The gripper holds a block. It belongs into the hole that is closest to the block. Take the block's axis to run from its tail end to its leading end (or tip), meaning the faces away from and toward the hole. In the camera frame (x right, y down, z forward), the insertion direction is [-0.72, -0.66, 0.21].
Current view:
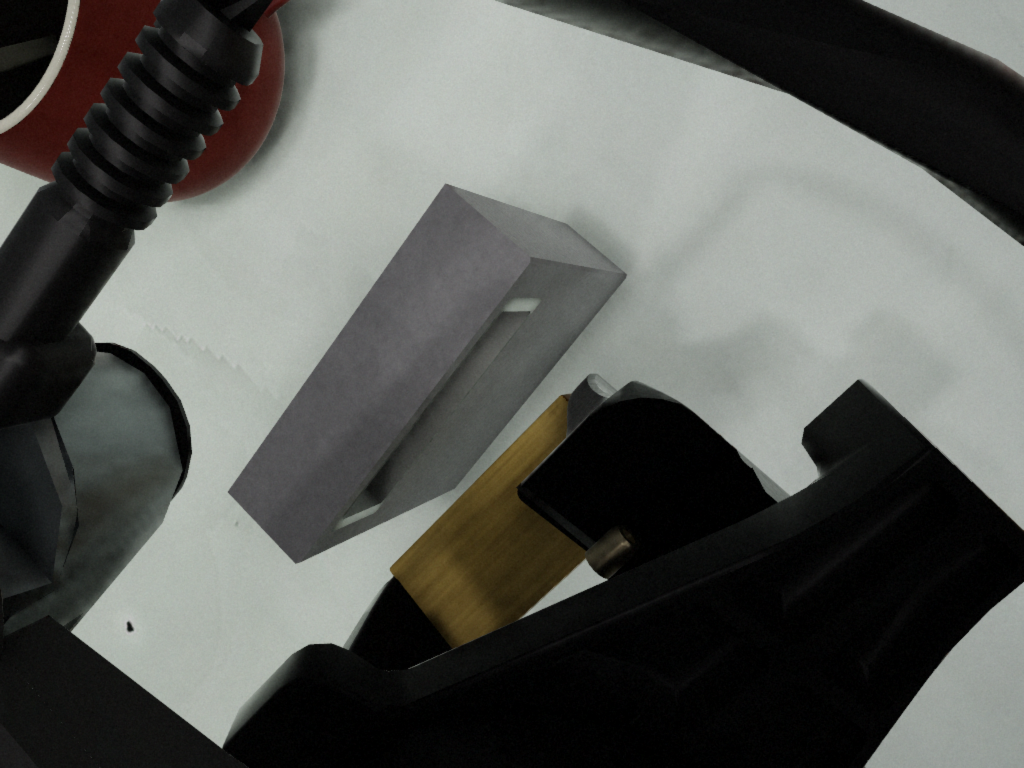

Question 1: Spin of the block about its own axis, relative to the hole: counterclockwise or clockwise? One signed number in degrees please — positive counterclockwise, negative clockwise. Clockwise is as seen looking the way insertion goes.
0

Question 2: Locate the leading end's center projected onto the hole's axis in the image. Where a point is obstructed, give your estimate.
[493, 470]

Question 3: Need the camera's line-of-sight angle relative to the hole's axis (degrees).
76 degrees

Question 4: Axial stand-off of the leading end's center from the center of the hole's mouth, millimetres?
18.1 mm

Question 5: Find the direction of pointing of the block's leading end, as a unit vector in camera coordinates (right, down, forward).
[-0.65, -0.72, 0.22]

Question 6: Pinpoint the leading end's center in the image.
[483, 480]

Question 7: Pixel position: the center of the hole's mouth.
[436, 415]

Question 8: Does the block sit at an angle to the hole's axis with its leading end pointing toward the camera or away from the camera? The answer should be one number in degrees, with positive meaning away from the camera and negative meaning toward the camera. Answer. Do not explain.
0

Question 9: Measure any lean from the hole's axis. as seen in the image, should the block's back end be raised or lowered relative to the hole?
it should be raised.

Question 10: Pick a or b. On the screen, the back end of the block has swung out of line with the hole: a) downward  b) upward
a

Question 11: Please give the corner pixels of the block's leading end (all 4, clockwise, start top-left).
[561, 393], [582, 389], [418, 554], [387, 569]

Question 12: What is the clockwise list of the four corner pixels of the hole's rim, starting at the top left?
[502, 311], [531, 311], [381, 502], [341, 520]

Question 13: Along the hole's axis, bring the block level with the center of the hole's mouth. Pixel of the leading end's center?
[427, 426]
